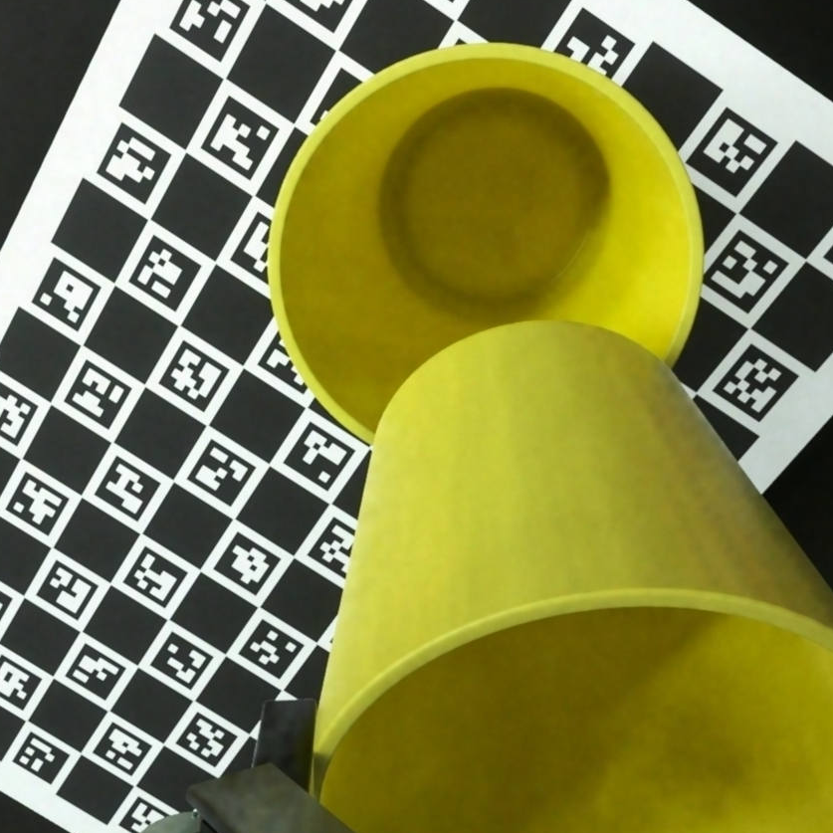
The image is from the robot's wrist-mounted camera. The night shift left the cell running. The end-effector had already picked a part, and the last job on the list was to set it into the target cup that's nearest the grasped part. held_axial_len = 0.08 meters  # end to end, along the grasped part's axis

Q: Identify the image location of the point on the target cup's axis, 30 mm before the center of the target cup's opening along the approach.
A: (470, 316)
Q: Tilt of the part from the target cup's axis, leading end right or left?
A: left
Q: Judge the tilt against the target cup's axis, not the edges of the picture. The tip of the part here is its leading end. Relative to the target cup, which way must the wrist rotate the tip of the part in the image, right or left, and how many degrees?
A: Right, 8 degrees
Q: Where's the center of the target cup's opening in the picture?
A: (479, 275)
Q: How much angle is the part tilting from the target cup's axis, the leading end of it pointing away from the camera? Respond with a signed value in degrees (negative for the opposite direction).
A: -14
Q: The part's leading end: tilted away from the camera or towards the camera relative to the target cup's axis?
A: towards
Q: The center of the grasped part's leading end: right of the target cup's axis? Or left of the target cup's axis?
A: right
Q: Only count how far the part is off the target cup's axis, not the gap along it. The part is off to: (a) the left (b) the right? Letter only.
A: b
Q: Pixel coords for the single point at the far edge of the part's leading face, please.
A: (513, 576)
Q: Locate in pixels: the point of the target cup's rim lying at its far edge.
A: (465, 464)
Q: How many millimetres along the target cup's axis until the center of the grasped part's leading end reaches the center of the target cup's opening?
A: Can't tell exactly when looking along the axis: roughly 0 to 21 mm. A look from the side would settle it.
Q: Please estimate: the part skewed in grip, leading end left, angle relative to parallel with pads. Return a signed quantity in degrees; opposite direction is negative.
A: 0
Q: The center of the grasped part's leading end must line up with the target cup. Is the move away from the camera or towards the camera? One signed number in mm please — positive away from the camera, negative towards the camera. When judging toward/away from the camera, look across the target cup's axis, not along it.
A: -30
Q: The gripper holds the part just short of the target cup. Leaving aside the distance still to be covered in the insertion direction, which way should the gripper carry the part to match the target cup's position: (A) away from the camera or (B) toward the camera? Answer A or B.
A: B
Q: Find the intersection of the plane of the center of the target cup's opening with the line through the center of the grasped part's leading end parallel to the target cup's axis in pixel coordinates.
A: (531, 438)
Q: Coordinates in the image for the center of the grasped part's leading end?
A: (531, 456)
